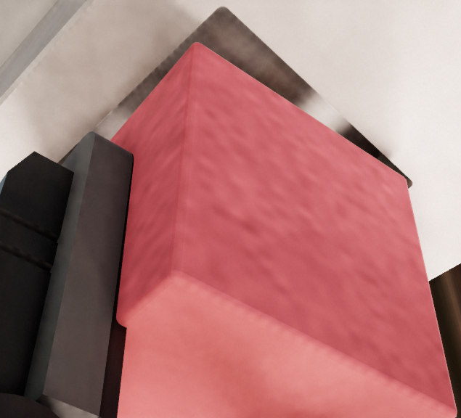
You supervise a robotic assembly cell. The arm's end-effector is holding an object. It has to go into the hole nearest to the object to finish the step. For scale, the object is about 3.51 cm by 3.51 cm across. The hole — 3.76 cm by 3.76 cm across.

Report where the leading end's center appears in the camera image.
[223, 191]
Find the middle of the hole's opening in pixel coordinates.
[223, 180]
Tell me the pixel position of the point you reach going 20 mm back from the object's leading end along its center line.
[218, 307]
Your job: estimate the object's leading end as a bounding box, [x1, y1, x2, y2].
[53, 37, 408, 299]
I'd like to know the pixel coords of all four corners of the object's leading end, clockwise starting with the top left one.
[195, 37], [408, 177], [242, 299], [53, 203]
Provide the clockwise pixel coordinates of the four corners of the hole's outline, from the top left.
[42, 177], [222, 3], [415, 184], [225, 307]
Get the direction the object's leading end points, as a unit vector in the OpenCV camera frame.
[0.07, -0.71, 0.70]
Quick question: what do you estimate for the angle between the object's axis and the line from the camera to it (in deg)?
44
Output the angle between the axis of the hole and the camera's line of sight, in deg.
38
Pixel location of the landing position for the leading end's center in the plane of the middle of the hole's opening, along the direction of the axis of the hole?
[224, 179]
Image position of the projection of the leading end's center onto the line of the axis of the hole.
[223, 192]
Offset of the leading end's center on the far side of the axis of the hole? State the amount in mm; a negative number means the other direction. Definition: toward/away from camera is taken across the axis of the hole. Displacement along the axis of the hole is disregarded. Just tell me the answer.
-0.3
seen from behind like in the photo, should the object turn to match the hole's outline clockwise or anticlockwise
clockwise
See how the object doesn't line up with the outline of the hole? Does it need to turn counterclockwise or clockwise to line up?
clockwise
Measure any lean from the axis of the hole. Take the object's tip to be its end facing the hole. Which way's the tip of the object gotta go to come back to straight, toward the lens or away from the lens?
Away
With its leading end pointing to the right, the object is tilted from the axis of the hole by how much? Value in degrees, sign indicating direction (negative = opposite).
-1
